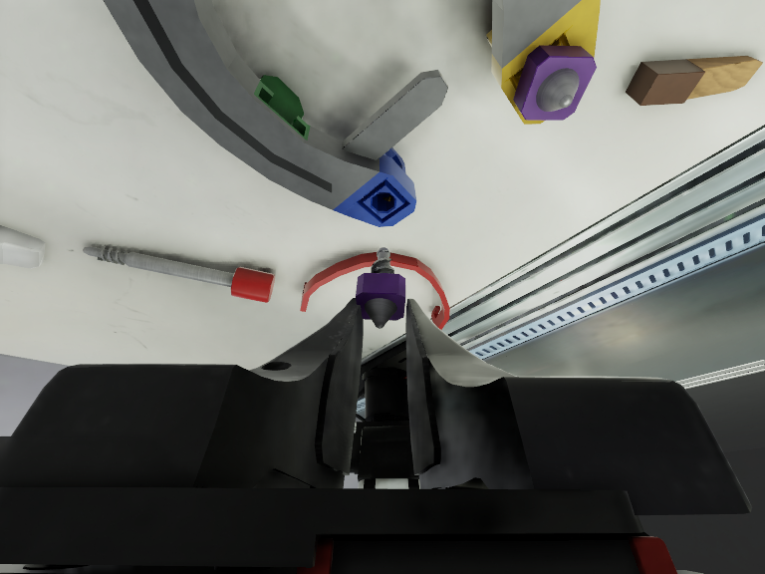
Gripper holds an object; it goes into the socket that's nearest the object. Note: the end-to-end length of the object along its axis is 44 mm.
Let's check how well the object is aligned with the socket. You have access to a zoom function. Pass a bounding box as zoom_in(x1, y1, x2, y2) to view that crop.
zoom_in(310, 160, 450, 300)
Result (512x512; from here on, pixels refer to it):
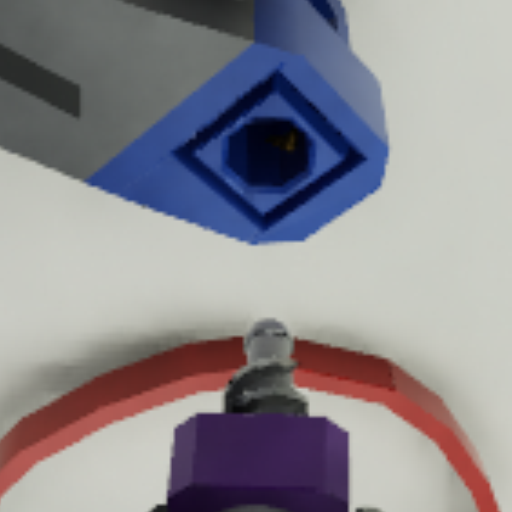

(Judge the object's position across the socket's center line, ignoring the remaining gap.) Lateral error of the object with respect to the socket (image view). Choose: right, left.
Left

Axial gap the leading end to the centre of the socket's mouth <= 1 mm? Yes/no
no

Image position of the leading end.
x=269, y=330

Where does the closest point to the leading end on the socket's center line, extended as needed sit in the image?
x=275, y=281

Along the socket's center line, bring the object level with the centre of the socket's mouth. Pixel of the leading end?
x=263, y=206

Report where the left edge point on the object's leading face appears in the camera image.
x=246, y=330

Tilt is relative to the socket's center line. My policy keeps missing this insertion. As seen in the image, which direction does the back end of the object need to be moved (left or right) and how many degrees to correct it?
Right, 4 degrees

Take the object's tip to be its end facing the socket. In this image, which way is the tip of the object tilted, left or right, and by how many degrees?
Right, 4 degrees

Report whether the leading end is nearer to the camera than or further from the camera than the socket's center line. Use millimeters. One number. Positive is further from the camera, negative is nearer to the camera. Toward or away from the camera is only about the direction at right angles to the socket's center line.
9.2

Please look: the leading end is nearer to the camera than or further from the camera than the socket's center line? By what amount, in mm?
9.2 mm further

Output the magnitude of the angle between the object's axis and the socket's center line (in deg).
4

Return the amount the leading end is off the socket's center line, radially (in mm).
9.3
